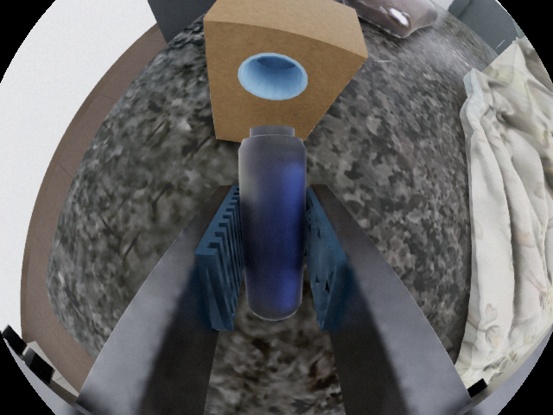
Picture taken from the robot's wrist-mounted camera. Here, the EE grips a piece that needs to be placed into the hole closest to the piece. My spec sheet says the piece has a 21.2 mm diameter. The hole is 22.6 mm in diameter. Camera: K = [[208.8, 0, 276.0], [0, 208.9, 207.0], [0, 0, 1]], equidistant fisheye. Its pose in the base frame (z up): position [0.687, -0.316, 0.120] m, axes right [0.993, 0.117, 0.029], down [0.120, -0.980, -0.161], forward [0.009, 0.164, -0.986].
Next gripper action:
Swing the piece's rear end 9° to the left and 21° nearer to the camera, pivoting on its leading end. Move the piece 2.7 mm to the left. Then push it straight in.
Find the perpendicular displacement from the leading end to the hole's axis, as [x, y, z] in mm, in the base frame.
[-2.6, 0.0, 0.6]
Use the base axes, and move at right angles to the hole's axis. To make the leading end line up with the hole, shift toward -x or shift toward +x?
-x
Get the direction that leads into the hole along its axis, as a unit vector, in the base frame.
[0.00, 1.00, 0.00]
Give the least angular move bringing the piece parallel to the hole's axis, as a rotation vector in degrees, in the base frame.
[-22, 0, -7]
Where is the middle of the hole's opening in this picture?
[272, 79]
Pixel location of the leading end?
[272, 129]
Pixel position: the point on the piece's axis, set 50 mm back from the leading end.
[273, 274]
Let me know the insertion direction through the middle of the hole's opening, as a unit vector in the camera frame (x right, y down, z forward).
[0.12, -0.98, 0.16]
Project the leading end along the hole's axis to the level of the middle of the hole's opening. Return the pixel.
[279, 80]
